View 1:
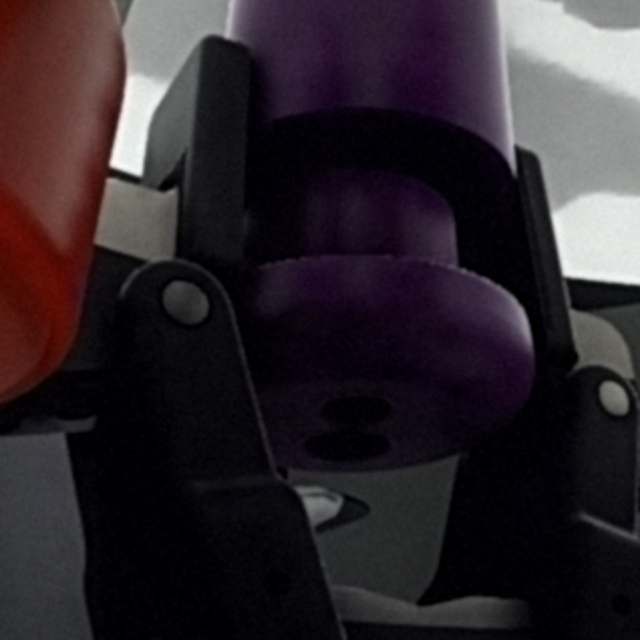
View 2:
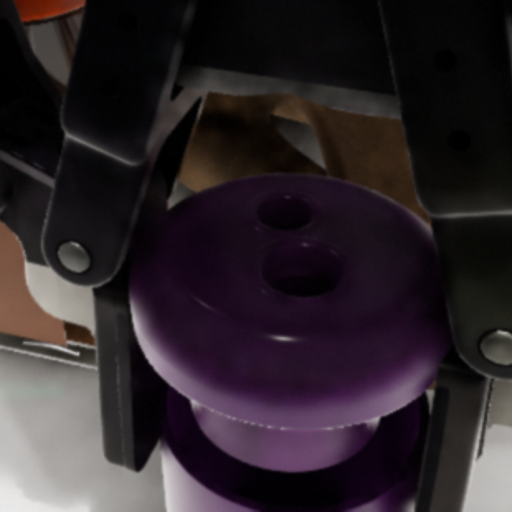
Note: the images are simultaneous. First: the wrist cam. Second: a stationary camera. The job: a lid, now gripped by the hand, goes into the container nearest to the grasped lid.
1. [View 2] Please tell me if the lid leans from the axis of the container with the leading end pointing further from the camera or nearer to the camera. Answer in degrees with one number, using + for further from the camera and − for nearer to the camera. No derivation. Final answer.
-4
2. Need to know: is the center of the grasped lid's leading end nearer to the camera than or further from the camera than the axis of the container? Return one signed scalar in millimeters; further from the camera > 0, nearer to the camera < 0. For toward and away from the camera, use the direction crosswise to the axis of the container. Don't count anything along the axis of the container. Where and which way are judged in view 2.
-3
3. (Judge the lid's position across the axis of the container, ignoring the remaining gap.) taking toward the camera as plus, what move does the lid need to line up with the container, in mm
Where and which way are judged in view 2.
-3 mm
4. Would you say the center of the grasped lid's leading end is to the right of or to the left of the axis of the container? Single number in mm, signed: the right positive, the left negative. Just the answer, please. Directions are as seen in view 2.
-1
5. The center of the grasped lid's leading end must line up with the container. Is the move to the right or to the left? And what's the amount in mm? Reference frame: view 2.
1 mm right
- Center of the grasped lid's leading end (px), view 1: (348, 227)
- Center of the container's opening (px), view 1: (361, 196)
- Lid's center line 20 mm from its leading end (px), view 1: (350, 359)
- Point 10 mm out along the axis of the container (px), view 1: (360, 261)
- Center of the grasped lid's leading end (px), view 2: (284, 397)
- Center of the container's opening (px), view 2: (291, 399)
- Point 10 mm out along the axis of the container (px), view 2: (292, 357)
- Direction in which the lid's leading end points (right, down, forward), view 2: [0.05, 0.81, 0.59]
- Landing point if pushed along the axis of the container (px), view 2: (284, 412)
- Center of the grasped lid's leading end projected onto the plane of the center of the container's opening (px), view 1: (349, 204)
